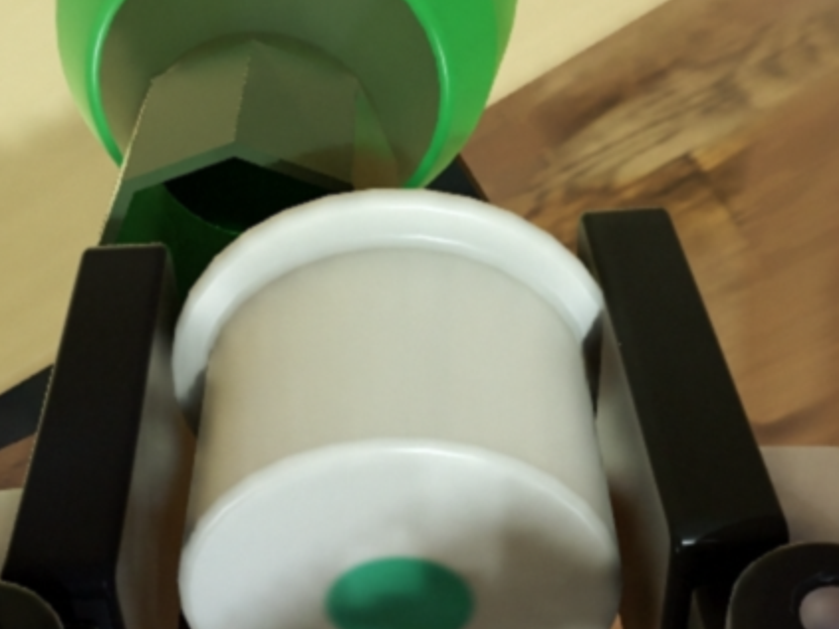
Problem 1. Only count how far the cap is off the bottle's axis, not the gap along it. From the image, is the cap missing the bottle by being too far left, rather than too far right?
No

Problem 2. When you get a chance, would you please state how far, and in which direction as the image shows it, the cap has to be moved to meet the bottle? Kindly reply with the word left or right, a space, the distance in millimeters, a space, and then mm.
left 13.9 mm

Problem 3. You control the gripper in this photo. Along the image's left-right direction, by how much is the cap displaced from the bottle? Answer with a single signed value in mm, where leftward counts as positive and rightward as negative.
-13.9 mm

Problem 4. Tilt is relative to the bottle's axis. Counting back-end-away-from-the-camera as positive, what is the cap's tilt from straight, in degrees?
2 degrees

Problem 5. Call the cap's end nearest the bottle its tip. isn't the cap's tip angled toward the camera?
yes

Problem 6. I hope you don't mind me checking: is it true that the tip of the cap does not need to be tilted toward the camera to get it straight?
Yes

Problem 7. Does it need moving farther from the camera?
Yes.
